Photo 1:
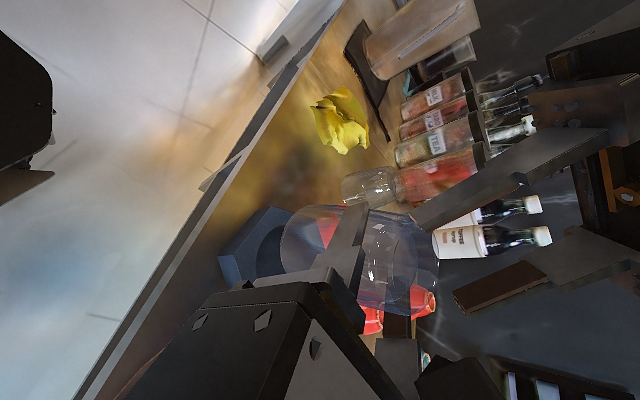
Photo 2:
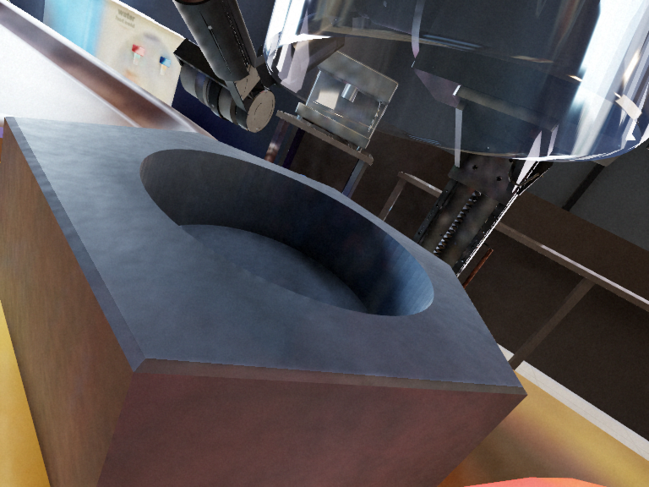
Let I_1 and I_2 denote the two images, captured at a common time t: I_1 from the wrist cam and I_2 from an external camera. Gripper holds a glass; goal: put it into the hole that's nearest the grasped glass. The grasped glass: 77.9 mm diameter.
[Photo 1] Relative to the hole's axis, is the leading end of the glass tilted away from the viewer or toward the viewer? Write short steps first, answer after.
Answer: Leading end at (315, 244)
50 mm back along its center line: (352, 252)
If it were straight, that would be at (358, 240)
The difference has a component of 5.1 px toward the viewer
At about 0.75 px/mm, that's 5.1 / 0.75 = 6.8 mm
Its back end leans asin(6.8 / 50) = 8° that way, so its leading end points away from the viewer
Answer: away
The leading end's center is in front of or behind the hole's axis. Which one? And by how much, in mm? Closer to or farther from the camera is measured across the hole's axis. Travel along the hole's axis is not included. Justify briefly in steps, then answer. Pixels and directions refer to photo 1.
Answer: Photo 1: leading end at (315, 244), hole at (290, 262)
Photo 2: leading end at (425, 118), hole at (304, 215)
Let g be the gap along the axis, d the offset away from photo 1's camera, and s the offset downward in photo 1
s ≈ -15.7 mm
In photo 1 it looks 23.9 mm out along the axis: 0.6 g + 0.8 d + 0.04 s = 23.9
In photo 2 it looks 33.1 mm out along the axis: 0.96 g - 0.29 d - 0.02 s = 33.1
Solving: g = 35.4 mm, d = 4.1 mm
Answer: 4.1 mm behind
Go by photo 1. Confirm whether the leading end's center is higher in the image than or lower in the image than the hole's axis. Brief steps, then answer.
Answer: Leading end at (315, 244), hole at (290, 262)
Gap along the axis ≈ 35.5 mm
Pushed straight in, it lands at (293, 246)
Its miss has a component of 15.2 px toward the top of the picture
Scale that way ≈ 0.97 px/mm
Offset = 15.2 / 0.97 = 15.7 mm
Answer: higher
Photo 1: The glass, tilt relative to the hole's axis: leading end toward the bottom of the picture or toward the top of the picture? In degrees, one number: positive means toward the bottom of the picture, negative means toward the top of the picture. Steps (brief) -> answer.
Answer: Leading end at (315, 244)
50 mm back along its center line: (352, 252)
If it were straight, that would be at (358, 240)
The difference has a component of 11.8 px toward the bottom of the picture
At about 1.28 px/mm, that's 11.8 / 1.28 = 9.2 mm
Its back end leans asin(9.2 / 50) = 11° that way, so its leading end points toward the top of the picture
Answer: -11
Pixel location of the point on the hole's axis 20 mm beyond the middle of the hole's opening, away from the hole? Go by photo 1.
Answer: (303, 262)
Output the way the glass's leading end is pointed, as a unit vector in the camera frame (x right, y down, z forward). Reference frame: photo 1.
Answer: [-0.60, 0.04, 0.80]
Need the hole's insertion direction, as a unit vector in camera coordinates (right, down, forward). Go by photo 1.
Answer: [-0.70, 0.21, 0.68]
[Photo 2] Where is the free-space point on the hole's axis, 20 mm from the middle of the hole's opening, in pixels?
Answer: (336, 148)
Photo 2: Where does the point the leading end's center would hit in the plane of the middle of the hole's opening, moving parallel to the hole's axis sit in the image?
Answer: (354, 244)
